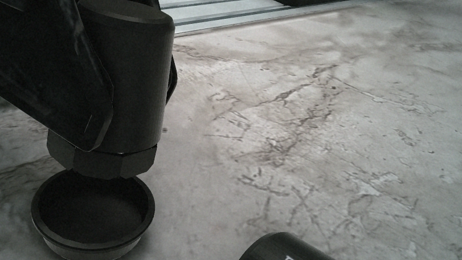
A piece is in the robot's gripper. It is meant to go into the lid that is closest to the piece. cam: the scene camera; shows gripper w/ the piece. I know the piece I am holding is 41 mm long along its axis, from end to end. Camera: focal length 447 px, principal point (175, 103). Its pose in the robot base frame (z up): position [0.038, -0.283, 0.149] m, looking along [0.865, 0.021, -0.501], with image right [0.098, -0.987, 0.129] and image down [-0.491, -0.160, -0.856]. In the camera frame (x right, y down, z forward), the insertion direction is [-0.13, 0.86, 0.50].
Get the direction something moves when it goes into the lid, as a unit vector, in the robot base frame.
[0.00, 0.00, -1.00]

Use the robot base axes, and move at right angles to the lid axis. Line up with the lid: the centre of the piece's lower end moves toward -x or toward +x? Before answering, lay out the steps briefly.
Move to the right ≈ -1.5 mm, along [0.21, -0.98, 0.00]
Move further from the camera ≈ -1.6 mm, along [0.98, 0.21, 0.00]
x: -1.5 × 0.21 + -1.6 × 0.98 = -1.9 mm
Answer: -x

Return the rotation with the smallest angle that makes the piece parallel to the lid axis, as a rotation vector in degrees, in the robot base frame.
[-4, -8, 0]

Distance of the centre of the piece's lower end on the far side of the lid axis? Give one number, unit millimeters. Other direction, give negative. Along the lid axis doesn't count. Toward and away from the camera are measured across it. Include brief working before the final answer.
Leading end at (102, 150), lid at (94, 201)
Gap along the axis ≈ 17.9 mm
Pushed straight in, it lands at (99, 197)
Its miss has a component of 3.8 px further from the camera
Scale that way ≈ 2.32 px/mm
Offset = 3.8 / 2.32 = 1.6 mm
Answer: +1.6

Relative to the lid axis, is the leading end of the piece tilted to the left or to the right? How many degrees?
6° left

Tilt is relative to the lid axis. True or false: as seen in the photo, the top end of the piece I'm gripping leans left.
False

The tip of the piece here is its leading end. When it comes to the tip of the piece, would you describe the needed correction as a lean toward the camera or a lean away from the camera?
Away

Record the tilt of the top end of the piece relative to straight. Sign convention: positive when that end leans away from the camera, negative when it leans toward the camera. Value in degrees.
7°

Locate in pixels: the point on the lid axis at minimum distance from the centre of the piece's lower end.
(97, 153)
